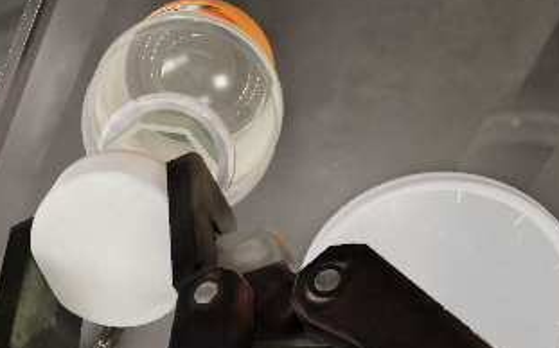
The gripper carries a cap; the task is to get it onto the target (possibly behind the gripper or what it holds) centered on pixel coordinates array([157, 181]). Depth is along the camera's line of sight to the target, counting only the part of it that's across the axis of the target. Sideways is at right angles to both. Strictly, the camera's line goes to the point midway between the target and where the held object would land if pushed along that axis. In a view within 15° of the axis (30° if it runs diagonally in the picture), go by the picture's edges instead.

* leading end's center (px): x=124, y=223
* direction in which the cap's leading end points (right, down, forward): [0.16, -0.26, 0.95]
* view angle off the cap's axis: 27°
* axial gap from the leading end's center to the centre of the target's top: 14 mm
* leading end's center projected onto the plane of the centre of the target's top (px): x=134, y=200
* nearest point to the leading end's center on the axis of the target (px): x=149, y=203
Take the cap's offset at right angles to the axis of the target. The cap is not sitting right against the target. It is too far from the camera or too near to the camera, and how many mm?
Too far from the camera, by 7 mm.
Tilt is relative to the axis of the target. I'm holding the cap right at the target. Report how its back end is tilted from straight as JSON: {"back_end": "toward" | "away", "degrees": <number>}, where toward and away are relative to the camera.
{"back_end": "away", "degrees": 3}
